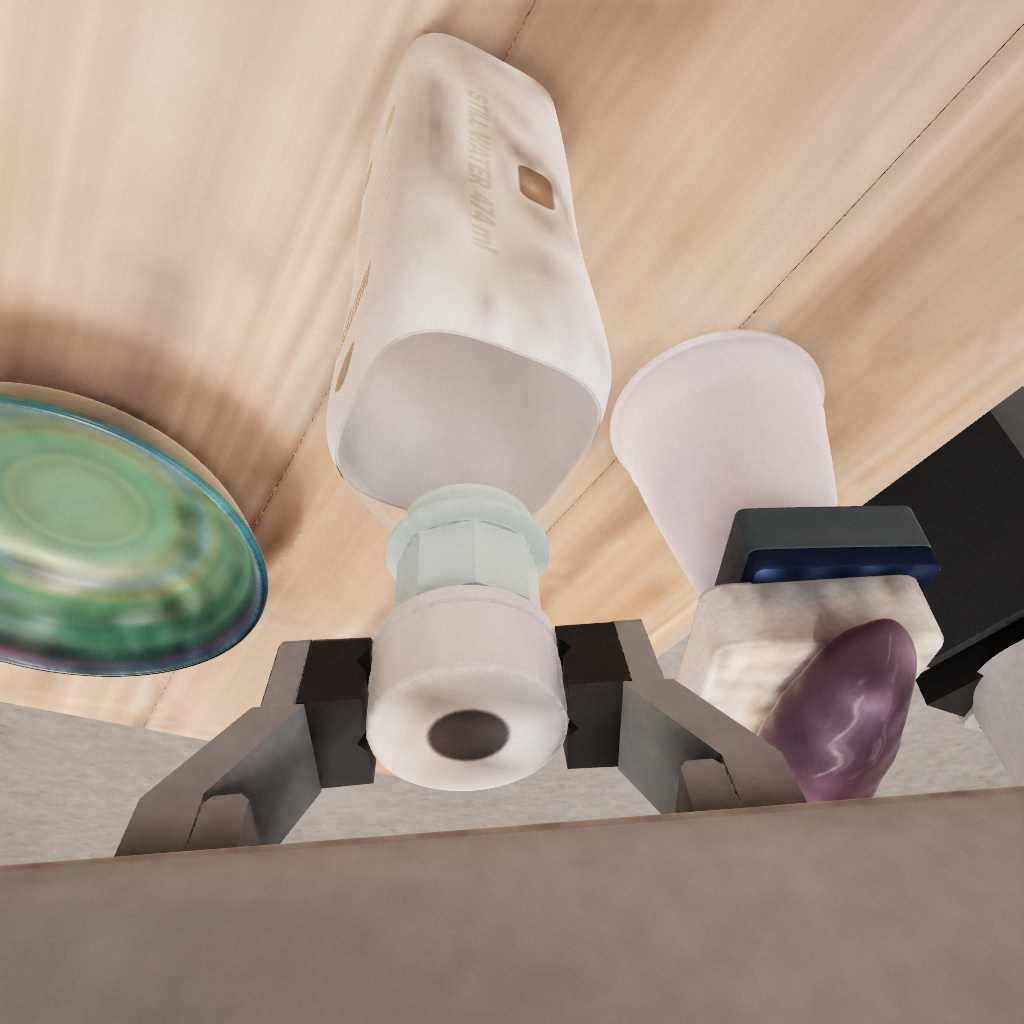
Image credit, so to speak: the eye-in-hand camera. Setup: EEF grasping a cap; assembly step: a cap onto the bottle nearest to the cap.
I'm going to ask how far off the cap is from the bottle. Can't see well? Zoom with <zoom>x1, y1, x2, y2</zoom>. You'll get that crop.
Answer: <zoom>350, 500, 620, 770</zoom>
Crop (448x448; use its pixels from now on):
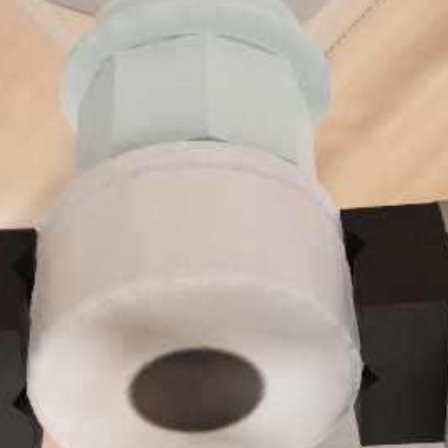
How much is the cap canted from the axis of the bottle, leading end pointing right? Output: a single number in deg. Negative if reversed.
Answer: -1
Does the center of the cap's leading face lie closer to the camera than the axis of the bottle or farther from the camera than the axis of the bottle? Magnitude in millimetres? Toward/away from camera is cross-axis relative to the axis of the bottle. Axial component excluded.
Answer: 0.4 mm closer
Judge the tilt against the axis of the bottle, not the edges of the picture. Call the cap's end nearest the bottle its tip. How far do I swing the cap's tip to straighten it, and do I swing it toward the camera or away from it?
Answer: 10°, toward the camera
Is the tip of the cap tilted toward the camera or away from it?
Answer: away
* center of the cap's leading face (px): [191, 250]
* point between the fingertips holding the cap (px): [192, 259]
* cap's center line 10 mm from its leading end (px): [194, 327]
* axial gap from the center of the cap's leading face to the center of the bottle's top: 5.1 mm
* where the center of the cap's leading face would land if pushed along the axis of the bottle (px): [191, 208]
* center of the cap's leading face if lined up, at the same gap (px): [197, 251]
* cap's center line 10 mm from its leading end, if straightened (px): [192, 338]
